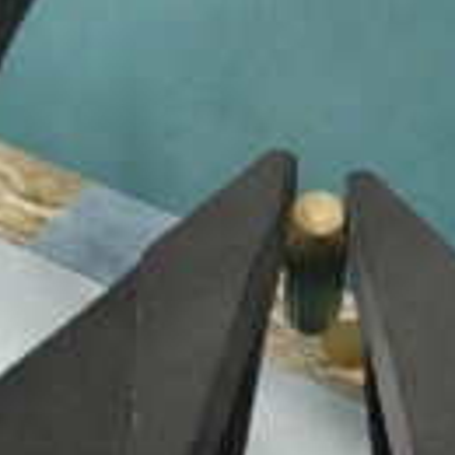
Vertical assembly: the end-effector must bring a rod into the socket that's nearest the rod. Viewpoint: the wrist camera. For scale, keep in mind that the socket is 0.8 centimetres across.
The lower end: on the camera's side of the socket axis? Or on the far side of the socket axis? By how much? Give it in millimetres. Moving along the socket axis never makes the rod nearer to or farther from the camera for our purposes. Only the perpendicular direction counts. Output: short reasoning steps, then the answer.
Lower end at (312, 316), socket at (349, 344)
Gap along the axis ≈ 8.7 mm
Pushed straight in, it lands at (308, 354)
Its miss has a component of 16.6 px towards the camera
Scale that way ≈ 6.32 px/mm
Offset = 16.6 / 6.32 = 2.6 mm
So: Camera's side, 2.6 mm
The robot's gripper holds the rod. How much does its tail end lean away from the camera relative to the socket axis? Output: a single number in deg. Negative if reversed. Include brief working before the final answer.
If it were straight, the rod would be seen about 35° from end-on
It's seen about 29° from end-on
Its tail end leans 35 - 29 = 6° towards the camera, so its lower end points away from the camera
So: -6
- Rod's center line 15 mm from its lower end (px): (316, 255)
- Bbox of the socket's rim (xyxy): [320, 319, 378, 370]
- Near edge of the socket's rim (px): (346, 370)
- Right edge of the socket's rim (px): (378, 348)
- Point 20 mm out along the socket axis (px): (361, 253)
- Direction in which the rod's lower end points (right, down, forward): [0.00, 0.73, 0.69]
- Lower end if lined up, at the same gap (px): (354, 306)
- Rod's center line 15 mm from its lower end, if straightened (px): (319, 245)
